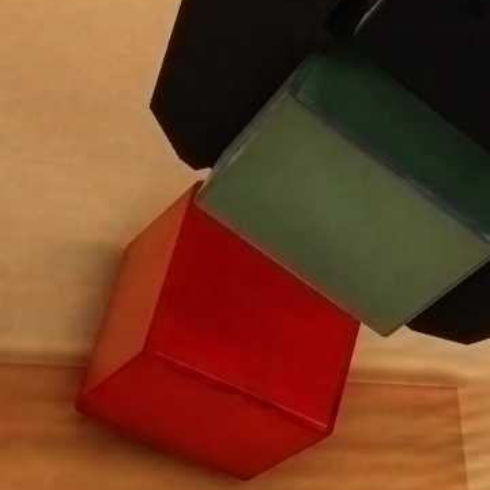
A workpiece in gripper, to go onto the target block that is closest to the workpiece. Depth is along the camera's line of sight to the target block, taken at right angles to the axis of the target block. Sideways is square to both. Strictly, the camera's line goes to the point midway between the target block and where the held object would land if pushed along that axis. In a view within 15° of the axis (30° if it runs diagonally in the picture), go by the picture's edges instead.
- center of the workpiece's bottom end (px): (337, 187)
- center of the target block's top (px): (267, 305)
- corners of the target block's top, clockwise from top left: (200, 173), (381, 258), (334, 438), (143, 355)
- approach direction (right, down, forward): [-0.45, 0.28, 0.85]
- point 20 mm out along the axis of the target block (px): (331, 259)
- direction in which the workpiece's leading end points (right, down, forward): [-0.43, 0.34, 0.84]
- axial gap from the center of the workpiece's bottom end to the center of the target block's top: 36 mm
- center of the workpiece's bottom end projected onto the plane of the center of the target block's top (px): (218, 280)
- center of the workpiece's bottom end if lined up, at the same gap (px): (391, 216)
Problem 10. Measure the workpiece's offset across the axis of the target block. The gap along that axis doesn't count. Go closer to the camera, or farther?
Farther.
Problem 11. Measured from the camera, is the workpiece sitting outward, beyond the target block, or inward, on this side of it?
Inward
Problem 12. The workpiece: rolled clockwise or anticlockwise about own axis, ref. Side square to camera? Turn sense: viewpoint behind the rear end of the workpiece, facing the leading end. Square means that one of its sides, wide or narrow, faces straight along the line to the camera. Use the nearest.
anticlockwise
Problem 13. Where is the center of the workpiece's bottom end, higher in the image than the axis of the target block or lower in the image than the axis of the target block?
higher
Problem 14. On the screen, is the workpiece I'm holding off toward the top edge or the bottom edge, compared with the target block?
top
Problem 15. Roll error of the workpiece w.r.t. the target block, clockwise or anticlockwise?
clockwise
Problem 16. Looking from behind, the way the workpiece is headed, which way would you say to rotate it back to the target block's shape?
Counterclockwise.
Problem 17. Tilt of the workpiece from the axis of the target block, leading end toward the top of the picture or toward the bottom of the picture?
down
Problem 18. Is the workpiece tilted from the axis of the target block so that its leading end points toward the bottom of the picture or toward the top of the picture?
down
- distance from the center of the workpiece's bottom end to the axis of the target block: 8 mm
